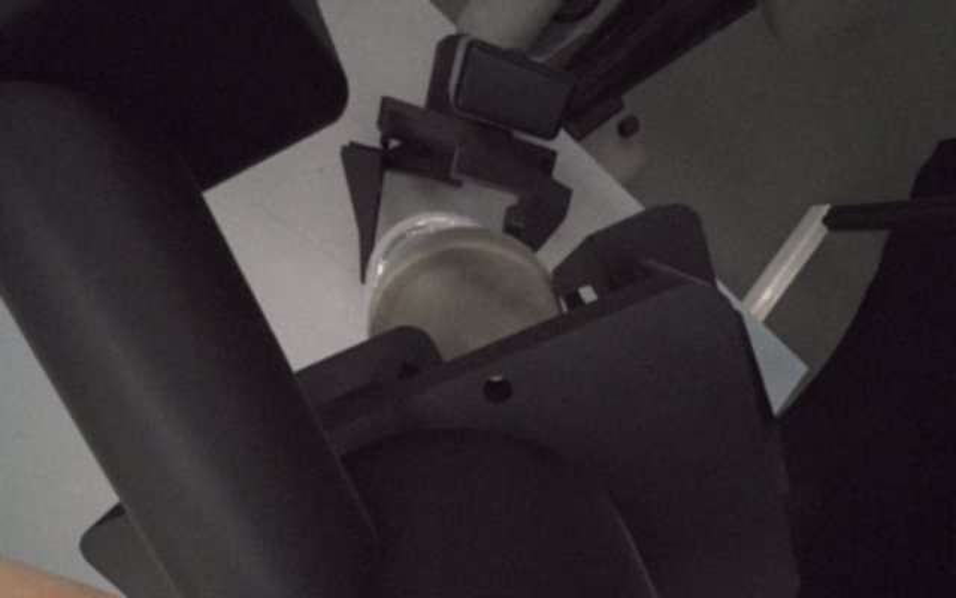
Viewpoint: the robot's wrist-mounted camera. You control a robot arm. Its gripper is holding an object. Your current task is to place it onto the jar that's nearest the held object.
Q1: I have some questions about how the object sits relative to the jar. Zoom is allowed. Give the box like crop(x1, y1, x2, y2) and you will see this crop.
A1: crop(320, 140, 670, 490)
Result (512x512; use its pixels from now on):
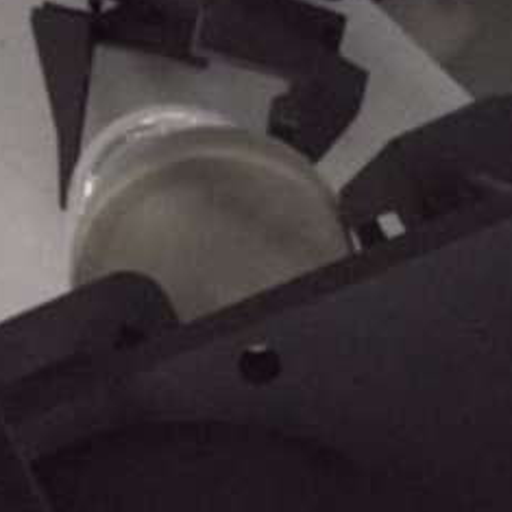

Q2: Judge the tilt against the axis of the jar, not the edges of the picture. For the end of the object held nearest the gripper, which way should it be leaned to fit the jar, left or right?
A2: right

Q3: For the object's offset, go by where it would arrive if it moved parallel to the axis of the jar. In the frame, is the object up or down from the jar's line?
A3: It's down from the line in the frame.

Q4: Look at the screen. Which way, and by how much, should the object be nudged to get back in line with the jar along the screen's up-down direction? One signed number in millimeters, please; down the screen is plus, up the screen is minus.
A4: -10 mm

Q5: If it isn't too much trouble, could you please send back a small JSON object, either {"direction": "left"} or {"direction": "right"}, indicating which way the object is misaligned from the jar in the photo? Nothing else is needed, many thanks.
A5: {"direction": "right"}

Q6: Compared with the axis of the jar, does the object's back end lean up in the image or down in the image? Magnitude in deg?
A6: down, 12.2 degrees

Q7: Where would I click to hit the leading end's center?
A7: [214, 262]

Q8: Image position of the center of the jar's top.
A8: [184, 219]

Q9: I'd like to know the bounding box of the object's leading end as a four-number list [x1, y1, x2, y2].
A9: [76, 124, 350, 377]

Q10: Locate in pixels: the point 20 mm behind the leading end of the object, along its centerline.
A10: [214, 293]

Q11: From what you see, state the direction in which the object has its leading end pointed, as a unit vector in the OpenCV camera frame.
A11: [-0.03, -0.35, 0.93]

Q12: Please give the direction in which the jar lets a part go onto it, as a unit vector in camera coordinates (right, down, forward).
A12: [-0.22, -0.15, 0.96]

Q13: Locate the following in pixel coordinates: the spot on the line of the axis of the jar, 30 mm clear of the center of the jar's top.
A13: [197, 231]

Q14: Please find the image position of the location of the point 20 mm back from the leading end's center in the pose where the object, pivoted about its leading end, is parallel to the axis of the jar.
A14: [228, 277]

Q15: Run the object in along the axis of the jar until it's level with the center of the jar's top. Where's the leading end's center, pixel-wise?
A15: [198, 245]

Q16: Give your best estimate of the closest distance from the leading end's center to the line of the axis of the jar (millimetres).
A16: 11 mm
